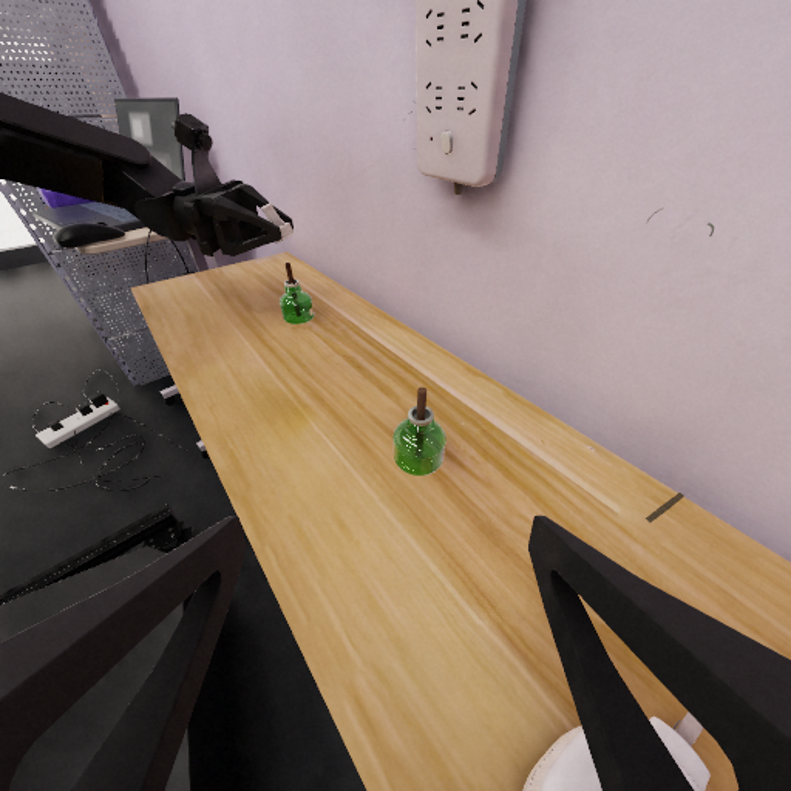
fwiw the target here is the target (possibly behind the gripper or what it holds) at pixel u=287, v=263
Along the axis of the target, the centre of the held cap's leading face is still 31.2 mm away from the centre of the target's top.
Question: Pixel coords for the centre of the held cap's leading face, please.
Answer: [285, 237]

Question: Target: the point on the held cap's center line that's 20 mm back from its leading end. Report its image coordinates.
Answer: [276, 222]

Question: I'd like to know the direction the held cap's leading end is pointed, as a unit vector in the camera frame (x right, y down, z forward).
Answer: [0.39, 0.71, 0.58]

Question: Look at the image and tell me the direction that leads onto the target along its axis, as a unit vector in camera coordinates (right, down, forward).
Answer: [0.01, 0.75, 0.66]

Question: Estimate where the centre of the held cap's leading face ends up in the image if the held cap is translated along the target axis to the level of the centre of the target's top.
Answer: [290, 261]

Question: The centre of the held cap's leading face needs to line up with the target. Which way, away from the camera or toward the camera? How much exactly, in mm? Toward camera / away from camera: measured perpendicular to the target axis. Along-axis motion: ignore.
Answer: Hard to tell from this view: somewhere between 25.0 mm toward and 0.0 mm. I'd look again from closer, or from another side.

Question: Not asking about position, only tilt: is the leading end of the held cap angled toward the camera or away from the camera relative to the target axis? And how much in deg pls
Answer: 9° toward
